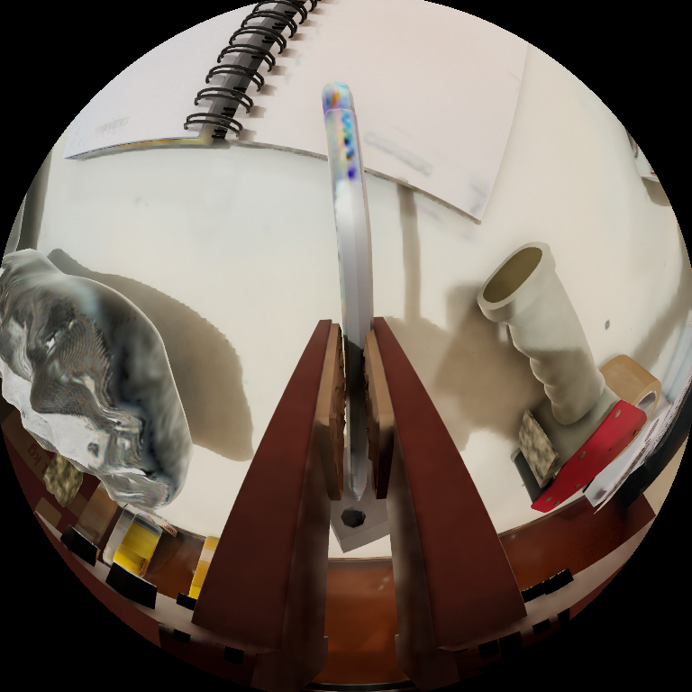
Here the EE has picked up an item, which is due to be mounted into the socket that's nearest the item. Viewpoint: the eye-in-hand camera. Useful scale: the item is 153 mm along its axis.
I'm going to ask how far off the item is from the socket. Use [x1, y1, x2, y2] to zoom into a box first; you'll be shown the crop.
[310, 440, 410, 540]
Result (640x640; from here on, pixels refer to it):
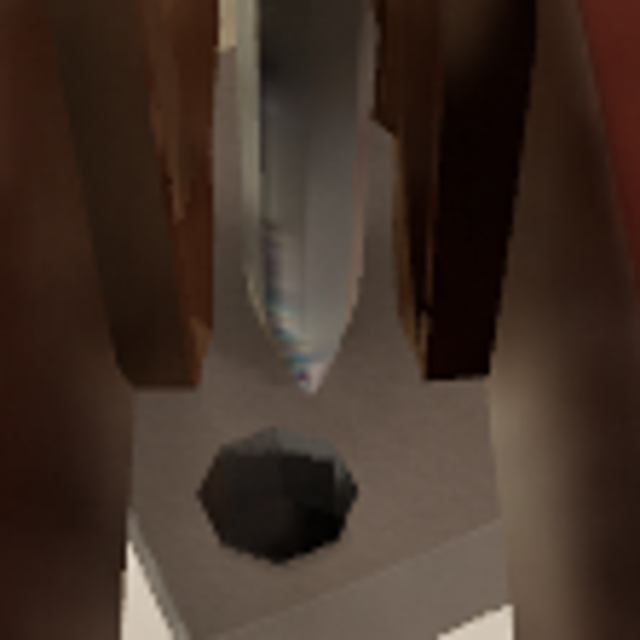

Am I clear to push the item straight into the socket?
Not yet. Shift the item 2.8 mm left and 8.6 mm towards the camera. Then push it straight in.

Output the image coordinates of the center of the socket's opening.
(278,493)

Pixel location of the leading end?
(309,388)

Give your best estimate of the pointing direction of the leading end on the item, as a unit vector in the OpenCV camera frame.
[0.05, 0.90, 0.44]

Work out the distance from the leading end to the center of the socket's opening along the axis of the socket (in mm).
1.0

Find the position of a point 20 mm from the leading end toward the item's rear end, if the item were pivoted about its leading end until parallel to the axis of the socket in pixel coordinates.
(302,256)

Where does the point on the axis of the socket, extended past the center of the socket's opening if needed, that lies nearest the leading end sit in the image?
(277,488)

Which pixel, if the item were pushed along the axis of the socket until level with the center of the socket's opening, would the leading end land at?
(309,393)
